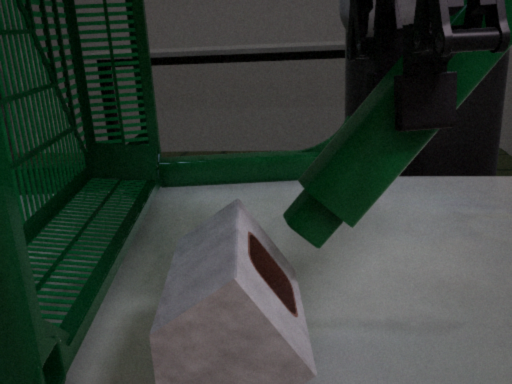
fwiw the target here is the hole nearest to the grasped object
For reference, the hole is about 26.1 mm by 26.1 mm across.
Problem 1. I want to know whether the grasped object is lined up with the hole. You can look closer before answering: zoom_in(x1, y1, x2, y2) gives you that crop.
zoom_in(180, 80, 460, 360)
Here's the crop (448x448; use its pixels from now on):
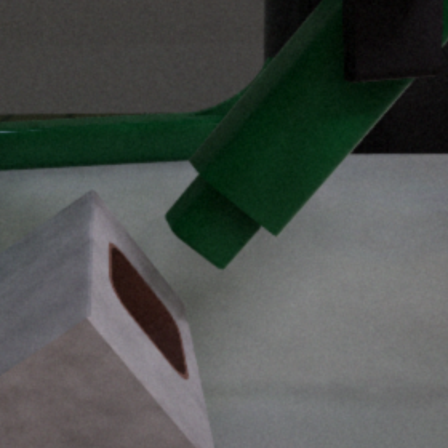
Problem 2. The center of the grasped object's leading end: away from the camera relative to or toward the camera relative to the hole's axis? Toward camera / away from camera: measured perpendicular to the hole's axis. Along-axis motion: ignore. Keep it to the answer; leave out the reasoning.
Away
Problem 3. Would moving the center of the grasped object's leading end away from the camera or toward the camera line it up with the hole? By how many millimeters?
Toward, 16 mm
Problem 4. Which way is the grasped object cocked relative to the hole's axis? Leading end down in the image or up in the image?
Down
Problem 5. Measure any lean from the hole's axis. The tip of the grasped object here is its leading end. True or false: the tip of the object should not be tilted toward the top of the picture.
False
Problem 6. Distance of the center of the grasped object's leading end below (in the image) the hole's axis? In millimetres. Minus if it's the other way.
-6
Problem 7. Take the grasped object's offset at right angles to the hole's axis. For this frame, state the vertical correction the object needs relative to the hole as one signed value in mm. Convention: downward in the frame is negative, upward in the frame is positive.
-6 mm
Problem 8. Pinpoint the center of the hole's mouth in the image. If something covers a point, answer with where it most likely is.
(147,308)
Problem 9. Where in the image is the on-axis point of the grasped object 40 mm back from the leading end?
(306,110)
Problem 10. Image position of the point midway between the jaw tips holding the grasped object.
(364,61)
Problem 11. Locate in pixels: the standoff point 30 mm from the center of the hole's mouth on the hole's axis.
(264,231)
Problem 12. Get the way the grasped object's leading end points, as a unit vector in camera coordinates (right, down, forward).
[-0.63, 0.77, 0.13]
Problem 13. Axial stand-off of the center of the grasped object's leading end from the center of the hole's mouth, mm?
14 mm
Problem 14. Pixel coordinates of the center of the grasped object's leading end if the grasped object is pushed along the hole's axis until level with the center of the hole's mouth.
(144,275)
